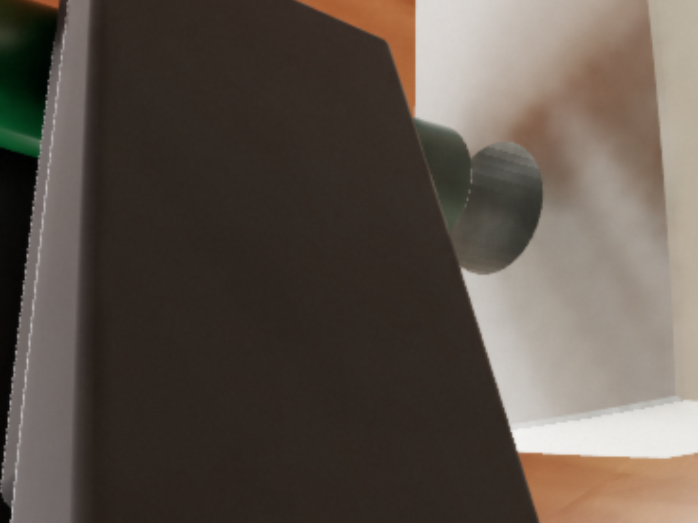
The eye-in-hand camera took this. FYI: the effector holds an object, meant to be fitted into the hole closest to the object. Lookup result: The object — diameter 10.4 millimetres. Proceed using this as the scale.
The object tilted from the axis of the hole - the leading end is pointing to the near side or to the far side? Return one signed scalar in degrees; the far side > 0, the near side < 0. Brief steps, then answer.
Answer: If it were straight, the object would be seen about 50° from end-on
It's seen about 52° from end-on
Its tail end leans 52 - 50 = 2° to the far side, so its leading end points to the near side
So: -2
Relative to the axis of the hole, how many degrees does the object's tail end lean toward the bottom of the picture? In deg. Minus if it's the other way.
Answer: 1
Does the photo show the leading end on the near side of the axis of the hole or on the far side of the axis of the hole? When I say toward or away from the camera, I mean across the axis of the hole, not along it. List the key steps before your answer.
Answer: Leading end at (432, 187), hole at (492, 207)
Gap along the axis ≈ 6.2 mm
Pushed straight in, it lands at (487, 201)
Its miss has a component of 6.5 px to the far side
Scale that way ≈ 7.99 px/mm
Offset = 6.5 / 7.99 = 0.8 mm
So: Far side
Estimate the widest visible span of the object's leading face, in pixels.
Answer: 126 px
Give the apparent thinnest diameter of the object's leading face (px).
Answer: 79 px
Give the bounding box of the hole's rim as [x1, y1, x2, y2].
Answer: [445, 142, 542, 274]
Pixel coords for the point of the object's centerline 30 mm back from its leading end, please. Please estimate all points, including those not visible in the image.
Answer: (102, 99)
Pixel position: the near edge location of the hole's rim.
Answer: (539, 219)
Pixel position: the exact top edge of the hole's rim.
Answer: (510, 142)
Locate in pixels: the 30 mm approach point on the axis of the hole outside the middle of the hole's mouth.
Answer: (188, 124)
